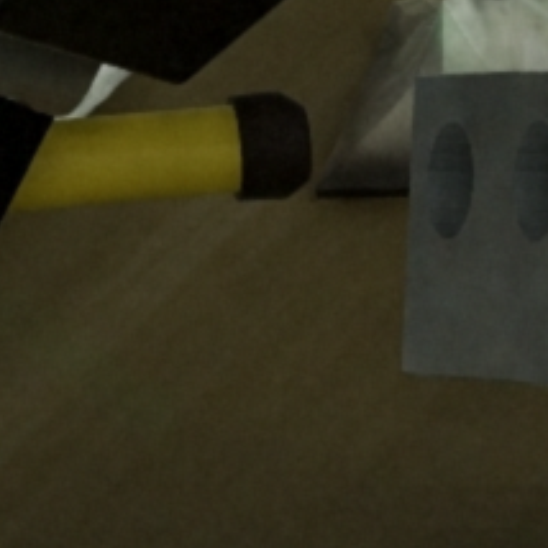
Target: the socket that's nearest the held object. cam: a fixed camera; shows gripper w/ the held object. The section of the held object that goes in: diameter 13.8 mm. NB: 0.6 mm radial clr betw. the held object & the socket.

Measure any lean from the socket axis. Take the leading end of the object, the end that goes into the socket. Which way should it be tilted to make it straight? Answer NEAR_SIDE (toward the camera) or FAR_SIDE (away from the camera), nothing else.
FAR_SIDE

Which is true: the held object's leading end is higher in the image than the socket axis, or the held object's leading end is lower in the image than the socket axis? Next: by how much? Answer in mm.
higher, 3.9 mm

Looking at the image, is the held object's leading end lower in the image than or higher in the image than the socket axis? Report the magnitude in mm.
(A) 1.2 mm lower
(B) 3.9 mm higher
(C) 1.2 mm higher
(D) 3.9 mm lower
B

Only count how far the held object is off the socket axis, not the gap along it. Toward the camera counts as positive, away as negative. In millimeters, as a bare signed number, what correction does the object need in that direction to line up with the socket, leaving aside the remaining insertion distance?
-5.8

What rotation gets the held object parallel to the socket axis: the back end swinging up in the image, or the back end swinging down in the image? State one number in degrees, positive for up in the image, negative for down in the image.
8

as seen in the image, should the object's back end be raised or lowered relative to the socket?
it should be raised.

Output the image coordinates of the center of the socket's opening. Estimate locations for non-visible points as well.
[450, 180]

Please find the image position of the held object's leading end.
[304, 142]

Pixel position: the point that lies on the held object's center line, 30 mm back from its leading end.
[70, 162]

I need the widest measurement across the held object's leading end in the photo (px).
93 px

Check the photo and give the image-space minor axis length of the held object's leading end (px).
15 px

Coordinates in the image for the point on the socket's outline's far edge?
[427, 179]

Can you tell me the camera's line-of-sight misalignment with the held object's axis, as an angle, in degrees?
81°

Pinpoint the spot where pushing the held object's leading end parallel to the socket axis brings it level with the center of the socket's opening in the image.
[469, 151]

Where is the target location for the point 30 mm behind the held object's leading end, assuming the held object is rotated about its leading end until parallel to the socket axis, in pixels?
[82, 131]

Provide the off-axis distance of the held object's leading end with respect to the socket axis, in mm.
7.0 mm
